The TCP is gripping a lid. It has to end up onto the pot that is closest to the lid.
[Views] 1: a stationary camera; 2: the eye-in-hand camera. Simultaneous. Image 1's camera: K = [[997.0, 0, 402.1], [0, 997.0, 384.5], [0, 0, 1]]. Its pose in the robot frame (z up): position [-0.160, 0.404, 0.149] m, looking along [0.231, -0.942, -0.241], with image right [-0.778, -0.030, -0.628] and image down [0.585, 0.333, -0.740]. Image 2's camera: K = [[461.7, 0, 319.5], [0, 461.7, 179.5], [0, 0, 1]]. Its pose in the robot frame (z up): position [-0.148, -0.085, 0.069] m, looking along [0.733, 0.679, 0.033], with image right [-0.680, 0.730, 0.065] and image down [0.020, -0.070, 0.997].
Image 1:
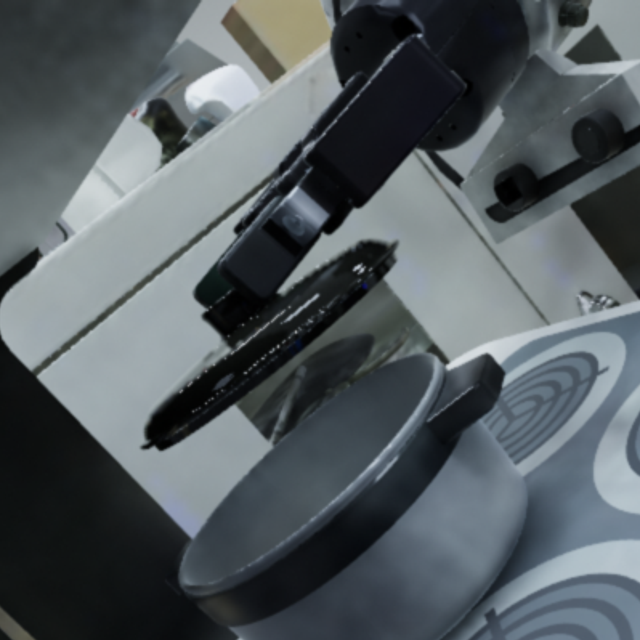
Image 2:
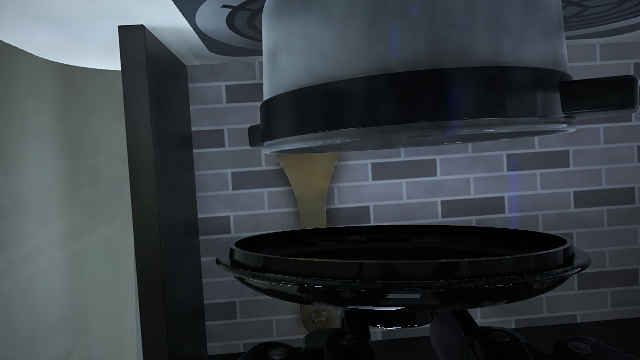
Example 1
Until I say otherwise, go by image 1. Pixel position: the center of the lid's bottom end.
(278, 351)
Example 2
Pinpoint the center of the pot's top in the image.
(305, 463)
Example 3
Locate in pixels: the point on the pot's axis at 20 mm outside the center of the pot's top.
(269, 422)
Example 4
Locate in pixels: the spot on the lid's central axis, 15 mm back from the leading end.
(253, 320)
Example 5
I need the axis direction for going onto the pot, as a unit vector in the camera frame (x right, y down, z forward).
[0.63, 0.74, 0.24]
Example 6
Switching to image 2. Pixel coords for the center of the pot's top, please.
(409, 144)
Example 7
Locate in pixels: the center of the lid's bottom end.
(391, 237)
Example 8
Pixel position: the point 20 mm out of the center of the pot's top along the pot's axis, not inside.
(412, 192)
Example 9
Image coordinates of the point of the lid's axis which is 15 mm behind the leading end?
(392, 279)
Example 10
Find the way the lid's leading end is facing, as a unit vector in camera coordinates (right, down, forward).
[-0.03, -1.00, 0.02]
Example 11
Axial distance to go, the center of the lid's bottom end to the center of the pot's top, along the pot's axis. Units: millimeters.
33.7 mm
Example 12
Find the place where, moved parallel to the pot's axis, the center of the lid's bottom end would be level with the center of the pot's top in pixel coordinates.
(386, 143)
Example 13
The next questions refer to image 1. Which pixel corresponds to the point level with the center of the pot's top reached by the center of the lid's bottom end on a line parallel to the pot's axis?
(336, 416)
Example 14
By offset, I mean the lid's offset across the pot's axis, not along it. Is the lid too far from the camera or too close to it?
Too far from the camera, by 23.7 mm.
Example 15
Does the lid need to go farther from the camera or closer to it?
Closer to the camera, by 23.7 mm.
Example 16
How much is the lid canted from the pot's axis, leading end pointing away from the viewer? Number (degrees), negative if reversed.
-3
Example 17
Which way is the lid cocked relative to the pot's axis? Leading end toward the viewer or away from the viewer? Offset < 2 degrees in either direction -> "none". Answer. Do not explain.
Toward
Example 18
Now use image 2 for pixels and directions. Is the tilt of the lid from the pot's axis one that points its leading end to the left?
No
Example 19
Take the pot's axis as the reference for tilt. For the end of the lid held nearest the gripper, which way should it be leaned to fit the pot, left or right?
right
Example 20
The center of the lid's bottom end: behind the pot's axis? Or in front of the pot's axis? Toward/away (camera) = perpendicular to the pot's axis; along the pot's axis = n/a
In front
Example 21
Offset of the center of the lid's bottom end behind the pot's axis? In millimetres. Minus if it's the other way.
-29.5
